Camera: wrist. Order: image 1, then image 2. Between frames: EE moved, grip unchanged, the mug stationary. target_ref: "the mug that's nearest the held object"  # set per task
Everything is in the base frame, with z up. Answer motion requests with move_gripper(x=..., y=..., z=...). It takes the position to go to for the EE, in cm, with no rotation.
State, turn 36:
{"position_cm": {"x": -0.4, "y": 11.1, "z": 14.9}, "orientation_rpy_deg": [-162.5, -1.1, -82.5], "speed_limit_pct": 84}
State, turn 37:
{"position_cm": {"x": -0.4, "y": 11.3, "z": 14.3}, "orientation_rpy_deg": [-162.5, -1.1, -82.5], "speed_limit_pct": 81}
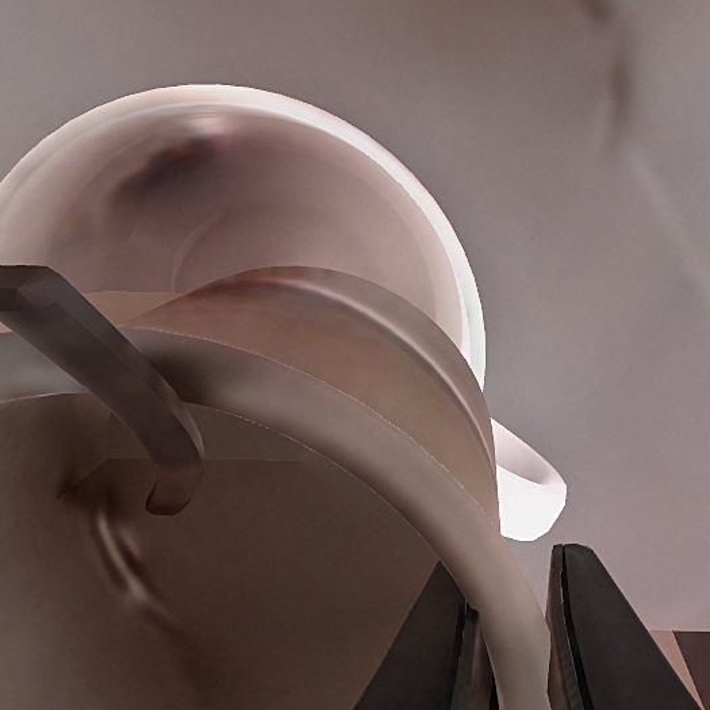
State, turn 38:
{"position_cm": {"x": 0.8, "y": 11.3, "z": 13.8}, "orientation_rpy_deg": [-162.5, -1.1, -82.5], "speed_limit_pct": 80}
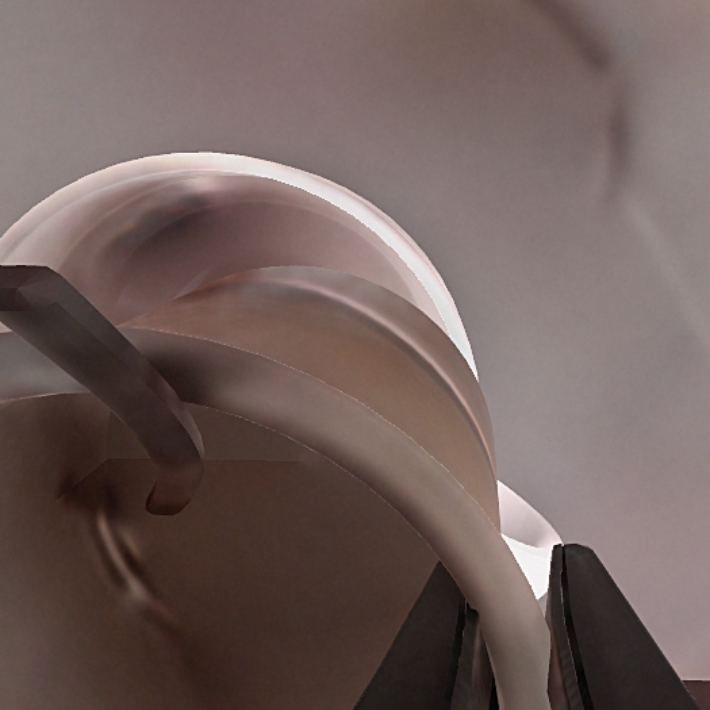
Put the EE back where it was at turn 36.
move_gripper(x=-0.4, y=11.1, z=14.9)

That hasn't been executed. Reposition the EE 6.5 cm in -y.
move_gripper(x=0.8, y=4.8, z=13.8)
